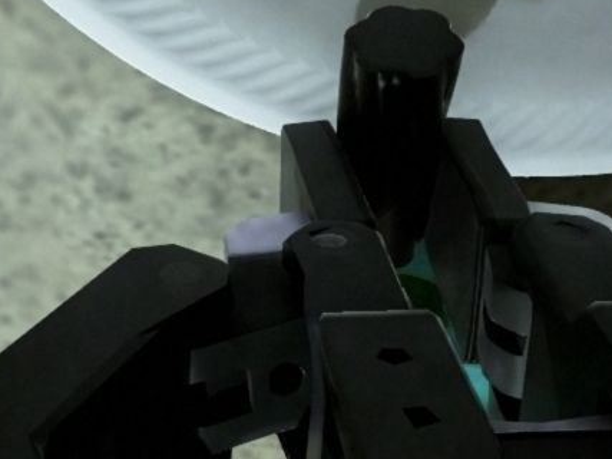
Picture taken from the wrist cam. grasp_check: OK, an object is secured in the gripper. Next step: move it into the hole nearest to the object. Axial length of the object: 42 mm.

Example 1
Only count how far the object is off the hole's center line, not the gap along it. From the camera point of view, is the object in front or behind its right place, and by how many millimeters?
In front, 11.5 mm
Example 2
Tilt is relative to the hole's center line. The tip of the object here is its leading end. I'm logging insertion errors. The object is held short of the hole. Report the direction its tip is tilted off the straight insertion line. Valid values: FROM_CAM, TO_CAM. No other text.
FROM_CAM
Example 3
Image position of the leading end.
(371, 240)
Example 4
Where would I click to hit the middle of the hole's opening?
(406, 306)
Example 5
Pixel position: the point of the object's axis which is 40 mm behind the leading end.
(396, 45)
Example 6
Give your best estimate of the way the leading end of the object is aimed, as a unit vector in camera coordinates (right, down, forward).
[0.04, 0.70, 0.71]
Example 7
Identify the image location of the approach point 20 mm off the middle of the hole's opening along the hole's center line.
(416, 230)
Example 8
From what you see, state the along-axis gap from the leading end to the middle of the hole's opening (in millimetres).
27.9 mm
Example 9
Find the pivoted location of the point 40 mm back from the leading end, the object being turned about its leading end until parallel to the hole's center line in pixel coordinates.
(389, 38)
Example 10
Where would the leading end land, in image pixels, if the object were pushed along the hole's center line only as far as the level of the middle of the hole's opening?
(362, 348)
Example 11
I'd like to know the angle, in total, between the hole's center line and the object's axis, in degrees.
3°
